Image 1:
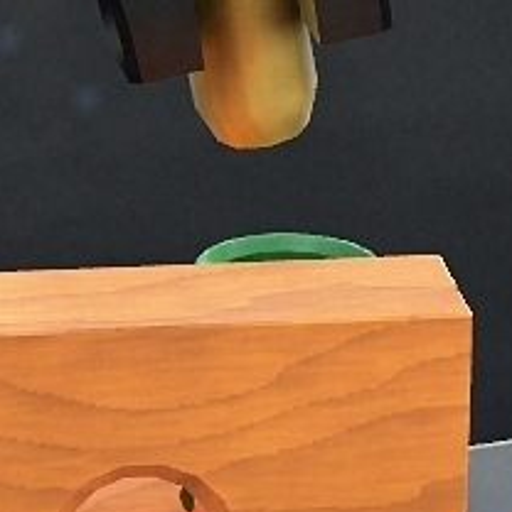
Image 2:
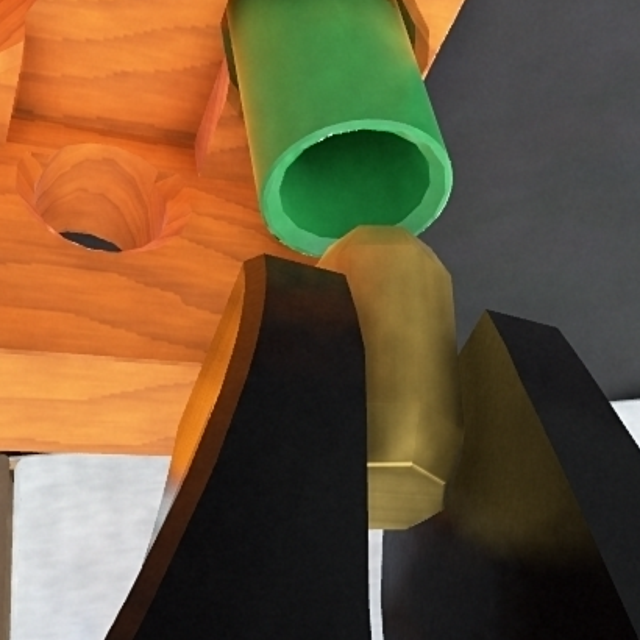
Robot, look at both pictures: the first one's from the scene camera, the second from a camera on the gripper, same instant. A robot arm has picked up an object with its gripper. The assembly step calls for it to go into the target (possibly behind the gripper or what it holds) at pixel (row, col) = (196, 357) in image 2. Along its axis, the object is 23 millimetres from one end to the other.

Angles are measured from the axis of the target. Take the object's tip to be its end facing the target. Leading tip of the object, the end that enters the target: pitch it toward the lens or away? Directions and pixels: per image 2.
Toward the lens
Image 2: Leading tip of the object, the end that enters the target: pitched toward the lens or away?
Away
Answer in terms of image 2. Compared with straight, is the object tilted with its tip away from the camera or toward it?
It's tilted with its tip away from the camera.
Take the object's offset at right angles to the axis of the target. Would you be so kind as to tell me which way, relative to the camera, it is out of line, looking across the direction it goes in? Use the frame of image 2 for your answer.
Toward the camera
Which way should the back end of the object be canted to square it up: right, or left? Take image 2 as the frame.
It should be canted right.
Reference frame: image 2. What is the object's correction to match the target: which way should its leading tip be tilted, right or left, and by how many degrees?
Left, 9 degrees
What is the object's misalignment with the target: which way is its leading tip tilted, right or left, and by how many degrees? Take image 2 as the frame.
Right, 9 degrees
